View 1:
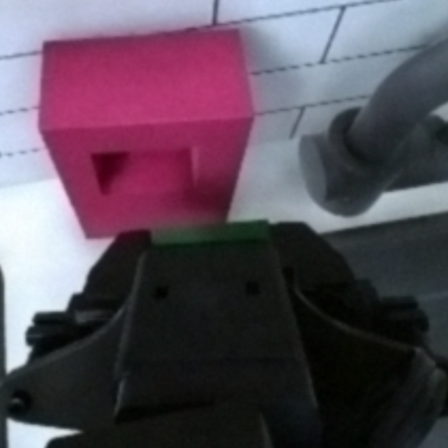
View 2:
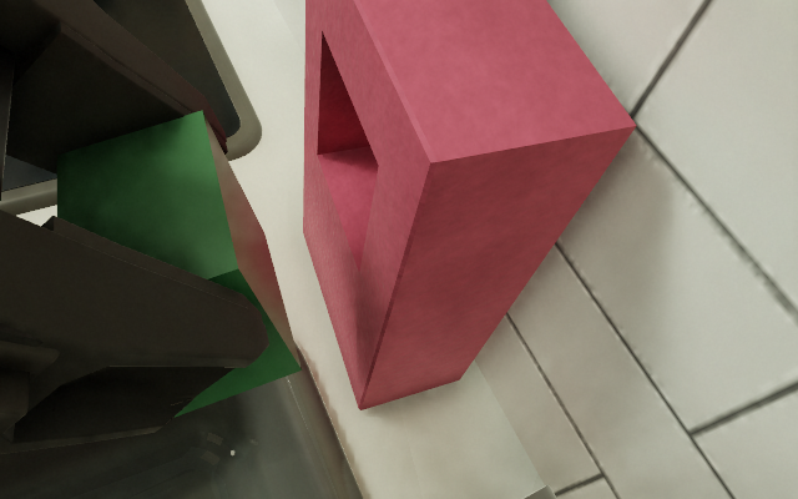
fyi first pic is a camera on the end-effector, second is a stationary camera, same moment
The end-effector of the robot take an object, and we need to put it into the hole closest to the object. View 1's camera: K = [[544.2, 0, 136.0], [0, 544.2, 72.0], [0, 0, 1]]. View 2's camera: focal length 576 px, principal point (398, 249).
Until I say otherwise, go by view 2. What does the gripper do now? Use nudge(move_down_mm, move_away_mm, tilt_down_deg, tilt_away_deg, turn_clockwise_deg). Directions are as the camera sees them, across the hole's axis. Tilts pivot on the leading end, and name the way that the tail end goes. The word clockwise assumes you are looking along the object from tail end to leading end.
nudge(-14.2, 15.5, -8, -10, 6)
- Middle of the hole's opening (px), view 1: (146, 173)
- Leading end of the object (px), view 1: (210, 228)
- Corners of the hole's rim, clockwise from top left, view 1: (90, 153), (199, 147), (195, 189), (102, 195)
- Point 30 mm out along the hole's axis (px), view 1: (151, 255)
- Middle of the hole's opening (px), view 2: (341, 159)
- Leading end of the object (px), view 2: (254, 246)
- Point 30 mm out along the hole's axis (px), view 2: (203, 183)
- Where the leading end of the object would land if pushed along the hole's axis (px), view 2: (372, 222)
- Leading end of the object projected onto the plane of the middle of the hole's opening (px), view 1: (202, 165)
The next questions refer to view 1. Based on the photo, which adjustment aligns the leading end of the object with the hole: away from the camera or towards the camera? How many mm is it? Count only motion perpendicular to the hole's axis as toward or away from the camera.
Away, 3.4 mm
